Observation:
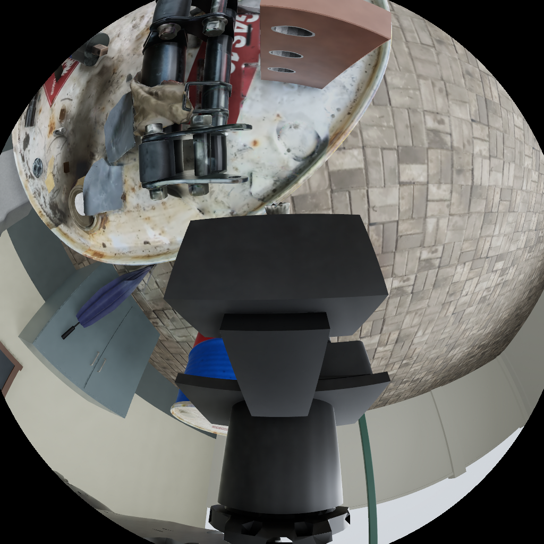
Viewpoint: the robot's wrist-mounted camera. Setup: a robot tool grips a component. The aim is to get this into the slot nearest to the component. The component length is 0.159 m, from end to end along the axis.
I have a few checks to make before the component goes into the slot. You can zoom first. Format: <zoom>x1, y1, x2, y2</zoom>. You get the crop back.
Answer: <zoom>160, 30, 410, 280</zoom>
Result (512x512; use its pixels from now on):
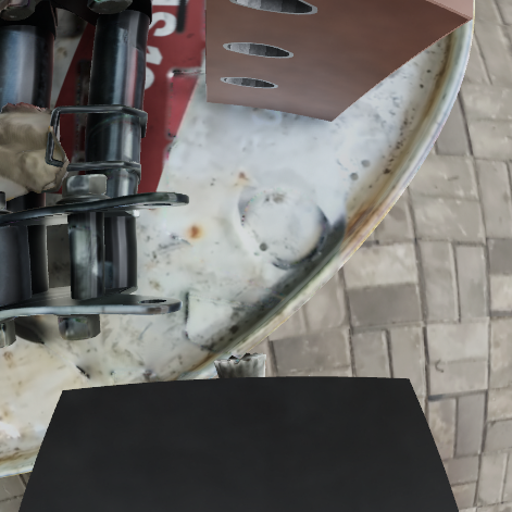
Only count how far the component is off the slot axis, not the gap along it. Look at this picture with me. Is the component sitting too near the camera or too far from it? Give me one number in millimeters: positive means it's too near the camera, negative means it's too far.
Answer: +6.6 mm
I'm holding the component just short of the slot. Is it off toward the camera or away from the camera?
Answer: It's off toward the camera.
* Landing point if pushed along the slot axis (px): (282, 44)
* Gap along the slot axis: 101.6 mm
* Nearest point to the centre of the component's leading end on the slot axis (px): (220, 347)
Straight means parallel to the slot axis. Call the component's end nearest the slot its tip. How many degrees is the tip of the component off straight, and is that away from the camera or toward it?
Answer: 2.6°, toward the camera
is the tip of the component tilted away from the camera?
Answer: no
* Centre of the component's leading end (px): (240, 354)
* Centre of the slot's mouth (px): (258, 49)
